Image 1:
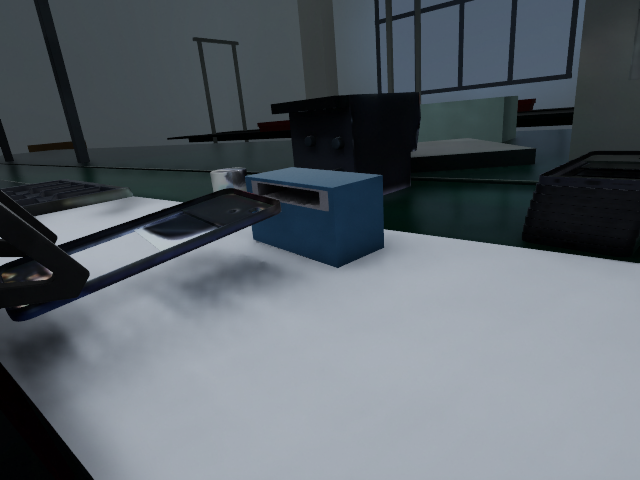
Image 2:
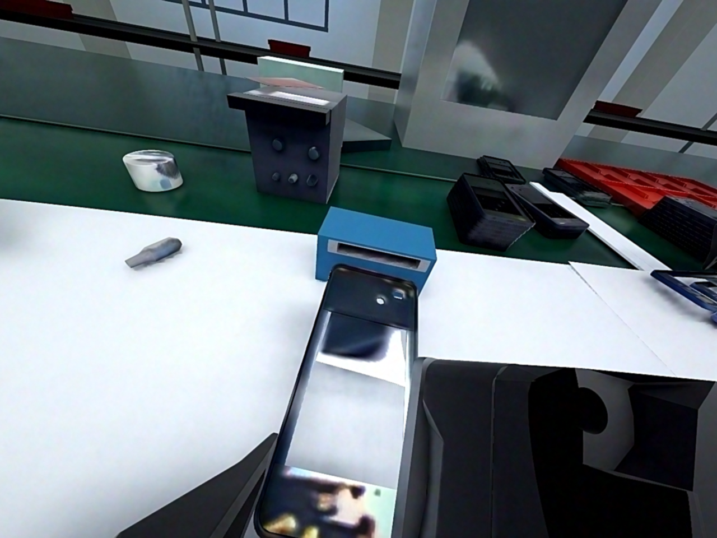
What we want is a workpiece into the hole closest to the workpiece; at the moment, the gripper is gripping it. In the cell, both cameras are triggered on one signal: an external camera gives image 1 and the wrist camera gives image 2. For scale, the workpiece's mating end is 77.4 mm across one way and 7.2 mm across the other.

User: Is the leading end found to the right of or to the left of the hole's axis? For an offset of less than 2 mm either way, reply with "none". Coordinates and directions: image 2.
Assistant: none

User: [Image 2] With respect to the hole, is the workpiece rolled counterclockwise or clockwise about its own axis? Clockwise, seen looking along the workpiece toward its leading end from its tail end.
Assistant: clockwise

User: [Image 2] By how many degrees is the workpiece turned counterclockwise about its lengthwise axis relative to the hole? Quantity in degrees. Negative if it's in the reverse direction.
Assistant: -3

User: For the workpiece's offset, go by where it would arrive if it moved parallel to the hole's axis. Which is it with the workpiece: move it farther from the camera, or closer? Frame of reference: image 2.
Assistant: Move it farther from the camera, 3.0 mm.

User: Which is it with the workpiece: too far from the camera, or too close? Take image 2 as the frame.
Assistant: Too close to the camera, 3.0 mm.

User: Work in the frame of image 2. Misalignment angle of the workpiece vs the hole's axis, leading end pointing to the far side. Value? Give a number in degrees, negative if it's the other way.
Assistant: -6

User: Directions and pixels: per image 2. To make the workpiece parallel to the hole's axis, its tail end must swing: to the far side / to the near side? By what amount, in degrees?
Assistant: near side, 6°

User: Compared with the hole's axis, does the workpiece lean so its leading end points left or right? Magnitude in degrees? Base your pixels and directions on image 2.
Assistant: right, 1°

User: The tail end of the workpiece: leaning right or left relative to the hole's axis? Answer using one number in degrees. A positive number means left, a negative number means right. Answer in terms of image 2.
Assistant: 1

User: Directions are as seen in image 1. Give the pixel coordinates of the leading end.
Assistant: (255, 197)

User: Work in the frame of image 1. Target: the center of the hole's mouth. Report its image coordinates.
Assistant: (285, 194)

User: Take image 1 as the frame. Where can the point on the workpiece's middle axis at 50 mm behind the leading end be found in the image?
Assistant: (197, 219)

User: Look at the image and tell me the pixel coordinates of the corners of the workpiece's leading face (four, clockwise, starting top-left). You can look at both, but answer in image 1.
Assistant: (231, 187), (281, 200), (283, 209), (233, 195)

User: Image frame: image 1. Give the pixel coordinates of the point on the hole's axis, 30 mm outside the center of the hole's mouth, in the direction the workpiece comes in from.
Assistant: (255, 201)

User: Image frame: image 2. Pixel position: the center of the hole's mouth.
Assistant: (378, 256)

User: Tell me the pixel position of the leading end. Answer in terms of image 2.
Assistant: (375, 273)

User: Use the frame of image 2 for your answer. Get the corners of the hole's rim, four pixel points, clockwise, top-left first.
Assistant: (337, 242), (421, 260), (416, 269), (336, 252)

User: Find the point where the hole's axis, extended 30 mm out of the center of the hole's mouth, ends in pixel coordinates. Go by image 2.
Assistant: (375, 276)

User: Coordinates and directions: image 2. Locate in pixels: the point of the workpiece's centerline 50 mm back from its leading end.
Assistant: (367, 323)

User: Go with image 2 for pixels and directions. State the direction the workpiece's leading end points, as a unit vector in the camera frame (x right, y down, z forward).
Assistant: [0.16, -0.73, 0.66]

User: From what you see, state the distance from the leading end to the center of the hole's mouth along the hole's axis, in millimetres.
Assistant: 29.2 mm

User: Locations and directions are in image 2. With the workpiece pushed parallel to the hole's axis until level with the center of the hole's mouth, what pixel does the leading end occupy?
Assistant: (378, 253)

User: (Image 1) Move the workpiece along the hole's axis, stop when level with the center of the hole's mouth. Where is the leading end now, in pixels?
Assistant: (285, 190)
